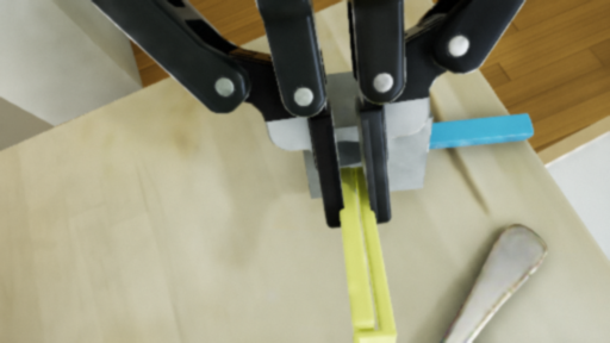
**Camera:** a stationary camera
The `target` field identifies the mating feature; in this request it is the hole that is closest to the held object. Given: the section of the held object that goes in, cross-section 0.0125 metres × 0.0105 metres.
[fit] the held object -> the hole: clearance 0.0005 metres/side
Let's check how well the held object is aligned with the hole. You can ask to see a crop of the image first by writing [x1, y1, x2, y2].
[200, 40, 480, 320]
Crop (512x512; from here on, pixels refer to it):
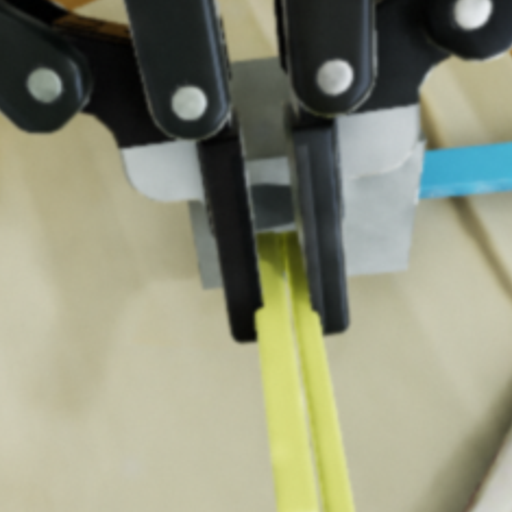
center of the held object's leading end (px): (275,244)
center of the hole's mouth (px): (268,206)
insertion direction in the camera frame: [-0.01, -0.69, 0.72]
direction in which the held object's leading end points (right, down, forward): [-0.03, -0.78, 0.63]
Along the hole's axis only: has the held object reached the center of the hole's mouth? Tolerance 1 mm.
no
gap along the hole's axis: 1.89 cm
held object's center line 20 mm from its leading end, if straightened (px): (288,327)
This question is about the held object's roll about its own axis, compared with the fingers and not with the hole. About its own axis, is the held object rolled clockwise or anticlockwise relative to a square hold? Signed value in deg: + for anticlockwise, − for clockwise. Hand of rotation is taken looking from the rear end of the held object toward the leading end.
-0.9
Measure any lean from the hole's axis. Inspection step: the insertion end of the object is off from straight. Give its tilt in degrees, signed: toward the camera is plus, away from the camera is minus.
7.5°
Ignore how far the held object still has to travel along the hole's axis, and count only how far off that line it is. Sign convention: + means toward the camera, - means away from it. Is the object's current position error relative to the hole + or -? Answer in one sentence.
The error is +.
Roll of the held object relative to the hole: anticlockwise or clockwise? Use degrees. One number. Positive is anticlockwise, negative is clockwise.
1.6
